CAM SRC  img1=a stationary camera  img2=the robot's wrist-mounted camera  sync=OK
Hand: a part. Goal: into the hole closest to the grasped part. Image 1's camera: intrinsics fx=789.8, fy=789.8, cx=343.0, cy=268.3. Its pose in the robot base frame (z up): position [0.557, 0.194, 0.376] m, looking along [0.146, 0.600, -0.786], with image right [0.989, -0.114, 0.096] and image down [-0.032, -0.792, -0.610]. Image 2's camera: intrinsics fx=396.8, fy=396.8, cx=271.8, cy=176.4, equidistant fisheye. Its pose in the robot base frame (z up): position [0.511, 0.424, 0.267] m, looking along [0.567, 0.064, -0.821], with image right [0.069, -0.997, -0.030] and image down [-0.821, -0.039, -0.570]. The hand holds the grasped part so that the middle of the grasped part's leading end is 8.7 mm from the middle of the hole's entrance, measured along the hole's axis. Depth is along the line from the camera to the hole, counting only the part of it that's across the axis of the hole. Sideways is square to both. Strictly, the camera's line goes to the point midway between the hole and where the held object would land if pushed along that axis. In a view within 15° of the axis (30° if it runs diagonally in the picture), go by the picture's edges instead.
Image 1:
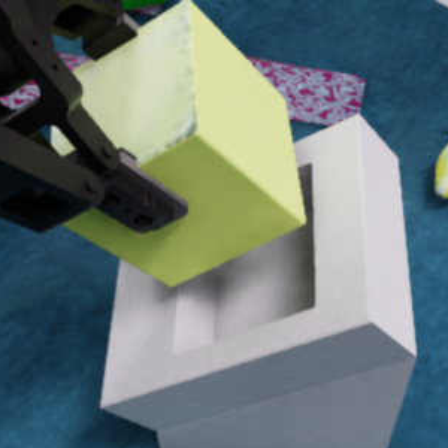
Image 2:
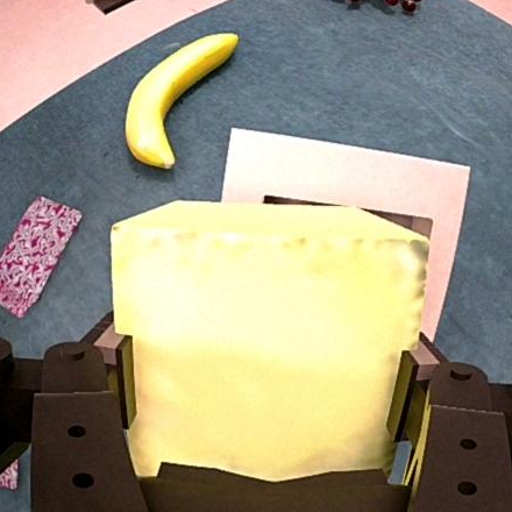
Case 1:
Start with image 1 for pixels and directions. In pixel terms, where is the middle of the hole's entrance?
(243, 257)

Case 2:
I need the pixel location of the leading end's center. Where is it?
(230, 192)

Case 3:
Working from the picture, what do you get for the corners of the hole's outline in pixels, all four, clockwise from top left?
(184, 216), (312, 161), (315, 307), (172, 355)

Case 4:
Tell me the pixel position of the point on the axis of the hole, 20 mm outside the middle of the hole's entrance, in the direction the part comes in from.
(213, 235)

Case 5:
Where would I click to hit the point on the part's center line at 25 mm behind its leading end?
(194, 163)

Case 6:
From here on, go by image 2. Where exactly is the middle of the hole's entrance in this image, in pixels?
(335, 291)

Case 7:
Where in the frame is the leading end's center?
(262, 292)

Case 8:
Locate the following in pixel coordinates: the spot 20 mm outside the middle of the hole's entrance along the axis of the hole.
(342, 309)

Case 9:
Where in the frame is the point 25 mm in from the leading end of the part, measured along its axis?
(262, 315)

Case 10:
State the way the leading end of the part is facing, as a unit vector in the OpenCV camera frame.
[-0.03, -0.03, 1.00]

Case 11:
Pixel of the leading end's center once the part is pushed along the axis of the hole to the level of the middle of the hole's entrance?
(263, 285)

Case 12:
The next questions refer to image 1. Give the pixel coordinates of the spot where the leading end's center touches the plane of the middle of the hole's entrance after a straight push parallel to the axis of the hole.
(242, 202)

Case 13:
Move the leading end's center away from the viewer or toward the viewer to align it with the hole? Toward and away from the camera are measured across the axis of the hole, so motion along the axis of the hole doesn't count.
Toward

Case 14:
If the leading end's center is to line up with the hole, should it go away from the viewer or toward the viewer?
Toward

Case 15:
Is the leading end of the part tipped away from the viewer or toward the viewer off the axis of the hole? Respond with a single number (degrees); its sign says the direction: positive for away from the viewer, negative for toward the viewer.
3

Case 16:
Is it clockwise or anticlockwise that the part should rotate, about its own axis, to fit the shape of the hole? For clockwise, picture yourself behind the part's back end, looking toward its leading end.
Clockwise

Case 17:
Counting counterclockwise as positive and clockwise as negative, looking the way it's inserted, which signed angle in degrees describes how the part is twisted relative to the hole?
6°

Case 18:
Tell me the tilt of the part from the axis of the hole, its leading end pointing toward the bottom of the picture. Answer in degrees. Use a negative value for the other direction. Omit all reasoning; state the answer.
-1

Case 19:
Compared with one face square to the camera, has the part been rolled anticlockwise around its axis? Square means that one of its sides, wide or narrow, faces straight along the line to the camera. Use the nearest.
No

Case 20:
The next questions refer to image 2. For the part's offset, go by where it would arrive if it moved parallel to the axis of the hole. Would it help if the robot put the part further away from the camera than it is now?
Yes

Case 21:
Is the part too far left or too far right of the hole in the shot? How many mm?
Left, 29.5 mm
